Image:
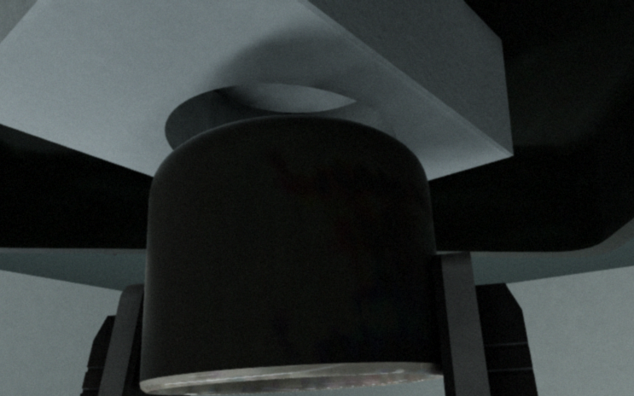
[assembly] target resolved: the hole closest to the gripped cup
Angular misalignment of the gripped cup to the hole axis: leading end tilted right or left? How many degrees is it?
5° left

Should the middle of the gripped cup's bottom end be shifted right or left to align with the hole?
left

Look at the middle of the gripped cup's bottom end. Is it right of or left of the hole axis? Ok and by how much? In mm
2.1 mm right

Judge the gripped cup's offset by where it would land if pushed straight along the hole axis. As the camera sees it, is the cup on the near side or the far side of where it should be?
the near side

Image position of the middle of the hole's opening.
[282, 146]

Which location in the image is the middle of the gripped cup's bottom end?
[290, 169]

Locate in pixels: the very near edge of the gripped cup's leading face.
[294, 107]

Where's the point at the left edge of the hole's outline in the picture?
[166, 140]

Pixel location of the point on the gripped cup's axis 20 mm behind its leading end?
[294, 260]

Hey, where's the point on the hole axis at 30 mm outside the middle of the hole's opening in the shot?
[276, 261]

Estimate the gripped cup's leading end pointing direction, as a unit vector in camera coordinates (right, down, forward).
[-0.05, -0.94, 0.35]

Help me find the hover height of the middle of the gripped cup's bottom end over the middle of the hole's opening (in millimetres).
14.3

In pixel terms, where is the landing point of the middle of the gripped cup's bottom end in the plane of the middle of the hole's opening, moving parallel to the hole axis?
[293, 111]

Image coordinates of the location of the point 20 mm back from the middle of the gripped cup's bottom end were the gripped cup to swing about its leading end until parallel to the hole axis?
[286, 260]
